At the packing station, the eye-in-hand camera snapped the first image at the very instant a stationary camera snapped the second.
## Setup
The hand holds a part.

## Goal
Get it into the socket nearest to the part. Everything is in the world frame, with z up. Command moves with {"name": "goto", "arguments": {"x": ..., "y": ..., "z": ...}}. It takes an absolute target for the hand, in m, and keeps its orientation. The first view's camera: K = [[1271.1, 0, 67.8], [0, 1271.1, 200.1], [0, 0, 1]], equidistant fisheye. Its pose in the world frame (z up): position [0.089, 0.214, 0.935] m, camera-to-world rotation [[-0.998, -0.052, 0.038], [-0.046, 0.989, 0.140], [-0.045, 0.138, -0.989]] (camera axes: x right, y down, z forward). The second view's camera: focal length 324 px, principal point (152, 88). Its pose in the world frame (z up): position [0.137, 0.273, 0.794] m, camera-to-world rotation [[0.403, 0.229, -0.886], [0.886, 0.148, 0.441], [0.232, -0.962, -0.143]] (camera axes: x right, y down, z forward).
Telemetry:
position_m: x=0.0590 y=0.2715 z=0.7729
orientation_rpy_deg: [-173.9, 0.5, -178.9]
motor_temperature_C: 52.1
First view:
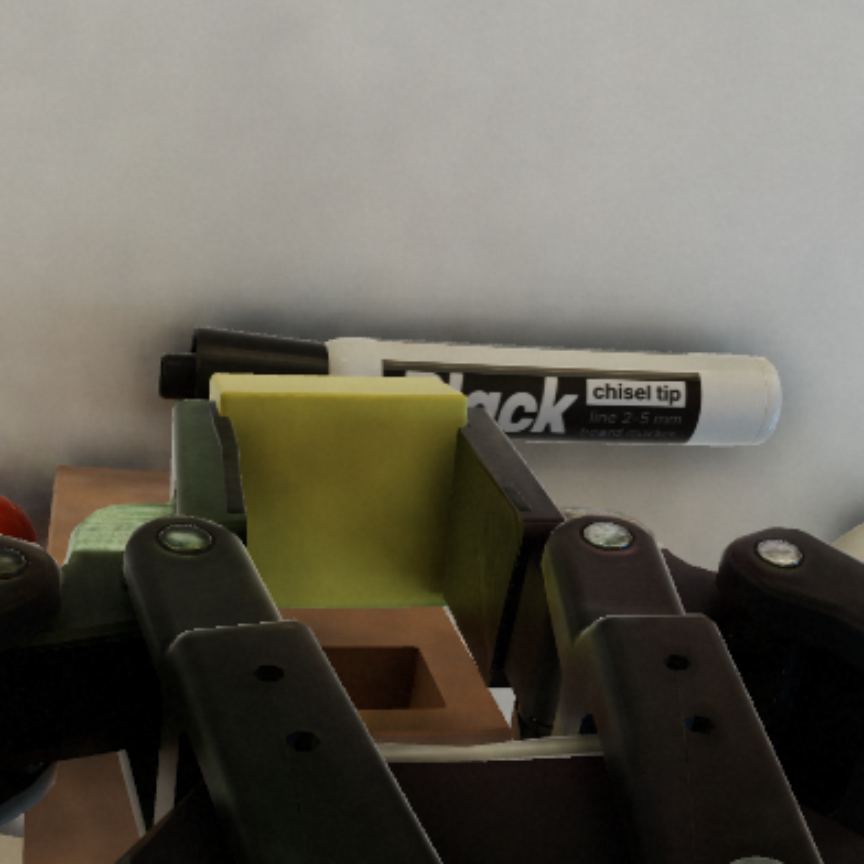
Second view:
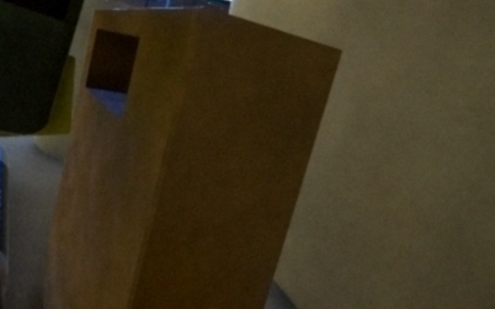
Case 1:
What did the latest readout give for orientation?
[-173.9, 0.5, -178.9]
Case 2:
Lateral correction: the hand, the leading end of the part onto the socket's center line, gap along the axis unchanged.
{"name": "goto", "arguments": {"x": 0.0600, "y": 0.2715, "z": 0.7785}}
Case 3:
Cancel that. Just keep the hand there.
{"name": "goto", "arguments": {"x": 0.0590, "y": 0.2715, "z": 0.7729}}
